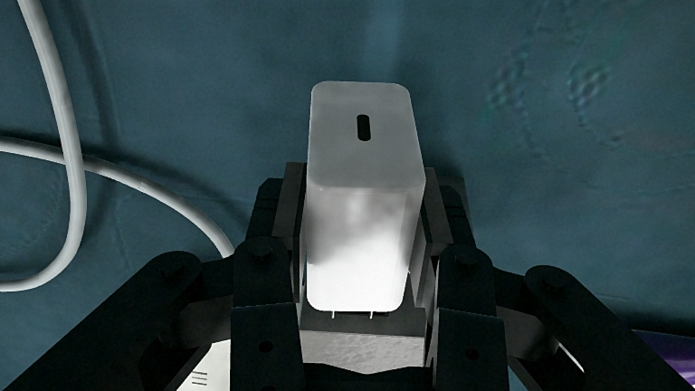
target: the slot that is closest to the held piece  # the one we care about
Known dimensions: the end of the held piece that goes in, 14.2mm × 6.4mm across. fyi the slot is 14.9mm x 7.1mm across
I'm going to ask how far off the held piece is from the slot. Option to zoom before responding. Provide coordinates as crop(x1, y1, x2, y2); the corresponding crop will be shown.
crop(280, 200, 440, 360)
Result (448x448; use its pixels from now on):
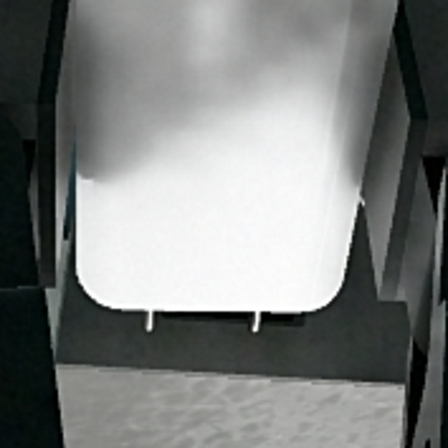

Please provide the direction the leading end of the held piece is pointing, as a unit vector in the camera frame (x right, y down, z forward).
[-0.05, 0.74, 0.67]

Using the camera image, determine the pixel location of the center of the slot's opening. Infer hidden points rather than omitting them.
x=233, y=294

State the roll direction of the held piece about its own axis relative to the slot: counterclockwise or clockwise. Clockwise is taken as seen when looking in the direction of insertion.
counterclockwise

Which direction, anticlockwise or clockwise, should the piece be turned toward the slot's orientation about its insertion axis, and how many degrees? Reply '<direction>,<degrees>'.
clockwise,4

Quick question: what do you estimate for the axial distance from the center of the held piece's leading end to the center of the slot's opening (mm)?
1.6

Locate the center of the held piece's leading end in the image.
x=200, y=311

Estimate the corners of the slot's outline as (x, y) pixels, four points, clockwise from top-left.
x=175, y=268, x=294, y=274, x=294, y=322, x=172, y=315

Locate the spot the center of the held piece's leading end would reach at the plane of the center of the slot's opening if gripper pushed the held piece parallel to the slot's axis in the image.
x=200, y=319

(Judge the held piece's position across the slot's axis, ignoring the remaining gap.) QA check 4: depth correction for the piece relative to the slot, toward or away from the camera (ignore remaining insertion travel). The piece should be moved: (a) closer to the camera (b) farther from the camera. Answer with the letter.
b

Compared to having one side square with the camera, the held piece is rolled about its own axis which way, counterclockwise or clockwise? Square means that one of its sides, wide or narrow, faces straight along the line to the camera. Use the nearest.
counterclockwise

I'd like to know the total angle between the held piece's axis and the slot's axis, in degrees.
1
